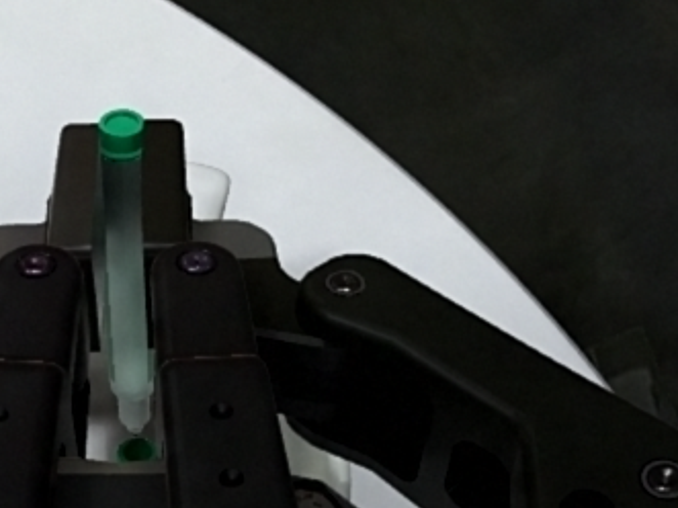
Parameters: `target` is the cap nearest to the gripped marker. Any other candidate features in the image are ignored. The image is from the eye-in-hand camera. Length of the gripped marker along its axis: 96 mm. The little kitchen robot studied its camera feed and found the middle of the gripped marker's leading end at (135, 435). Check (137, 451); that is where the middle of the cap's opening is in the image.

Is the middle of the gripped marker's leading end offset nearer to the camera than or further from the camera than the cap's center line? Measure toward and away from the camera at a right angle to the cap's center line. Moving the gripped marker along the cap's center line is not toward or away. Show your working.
Leading end at (135, 435), cap at (137, 451)
Gap along the axis ≈ 4.0 mm
Pushed straight in, it lands at (136, 445)
Its miss has a component of 6.5 px further from the camera
Scale that way ≈ 3.01 px/mm
Offset = 6.5 / 3.01 = 2.2 mm
Answer: Further

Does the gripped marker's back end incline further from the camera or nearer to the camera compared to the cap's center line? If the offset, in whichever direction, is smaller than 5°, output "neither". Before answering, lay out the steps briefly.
If it were straight, the gripped marker would be seen about 41° from end-on
It's seen about 33° from end-on
Its back end leans 41 - 33 = 8° nearer to the camera, so its leading end points further from the camera
Answer: Nearer

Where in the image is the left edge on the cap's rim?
(122, 452)

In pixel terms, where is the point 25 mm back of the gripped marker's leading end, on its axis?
(132, 374)

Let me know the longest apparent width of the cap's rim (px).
30

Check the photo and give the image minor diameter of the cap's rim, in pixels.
22

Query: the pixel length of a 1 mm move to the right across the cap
4.2

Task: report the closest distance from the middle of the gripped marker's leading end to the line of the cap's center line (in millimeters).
2.2
